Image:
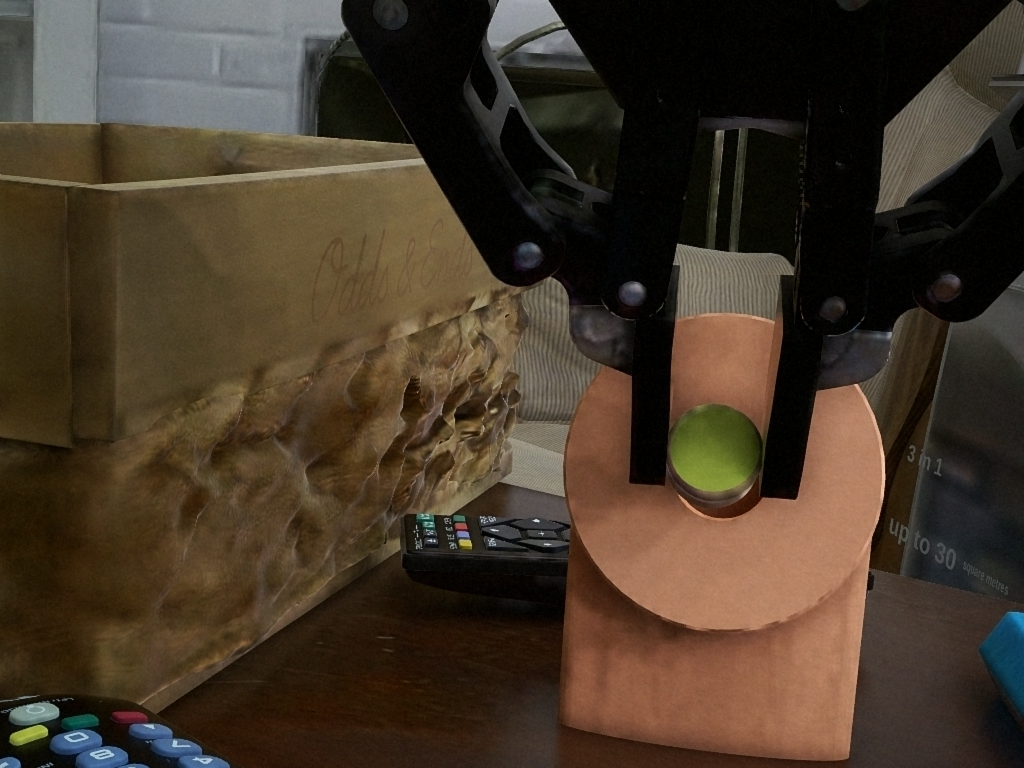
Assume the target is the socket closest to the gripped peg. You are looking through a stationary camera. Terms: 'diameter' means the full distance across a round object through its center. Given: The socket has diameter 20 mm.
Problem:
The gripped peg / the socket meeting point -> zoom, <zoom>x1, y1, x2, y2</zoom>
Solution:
<zoom>610, 340, 820, 550</zoom>
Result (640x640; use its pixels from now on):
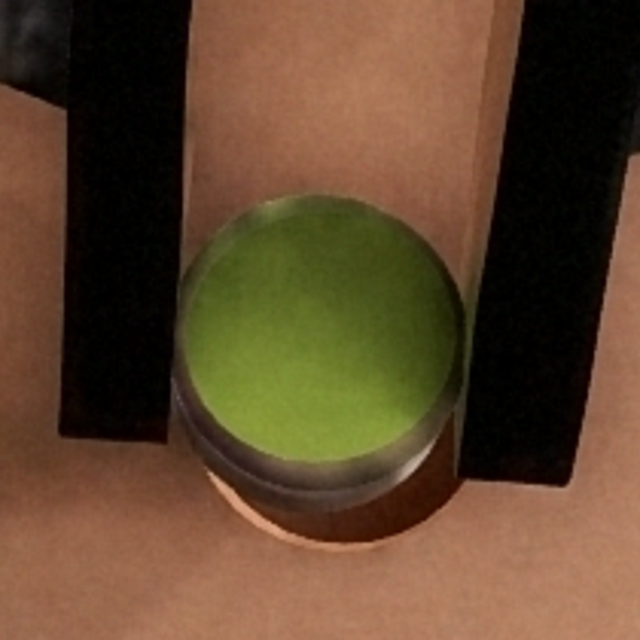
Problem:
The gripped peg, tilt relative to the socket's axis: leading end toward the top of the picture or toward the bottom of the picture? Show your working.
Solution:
Leading end at (309, 373)
10 mm back along its center line: (314, 356)
If it were straight, that would be at (304, 374)
The difference has a component of 18.3 px toward the top of the picture
At about 15.79 px/mm, that's 18.3 / 15.79 = 1.2 mm
Its back end leans asin(1.2 / 10) = 7° that way, so its leading end points toward the bottom of the picture
=> down
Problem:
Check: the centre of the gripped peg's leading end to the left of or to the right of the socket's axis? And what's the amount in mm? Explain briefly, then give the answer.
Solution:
Leading end at (309, 373), socket at (339, 402)
Gap along the axis ≈ 9.7 mm
Pushed straight in, it lands at (314, 372)
Its miss has a component of 24.5 px to the left
Scale that way ≈ 14.94 px/mm
Offset = 24.5 / 14.94 = 1.6 mm
=> 1.6 mm left
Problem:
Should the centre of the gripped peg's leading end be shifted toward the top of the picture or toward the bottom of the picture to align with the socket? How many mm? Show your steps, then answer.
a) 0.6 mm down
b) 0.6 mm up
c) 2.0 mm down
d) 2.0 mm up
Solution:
Leading end at (309, 373), socket at (339, 402)
Gap along the axis ≈ 9.7 mm
Pushed straight in, it lands at (314, 372)
Its miss has a component of 29.1 px toward the top of the picture
Scale that way ≈ 14.84 px/mm
Offset = 29.1 / 14.84 = 2.0 mm
=> c
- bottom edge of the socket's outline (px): (340, 551)
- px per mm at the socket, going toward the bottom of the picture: 14.8
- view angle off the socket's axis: 2°
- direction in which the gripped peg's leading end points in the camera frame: [0.10, 0.16, 0.98]
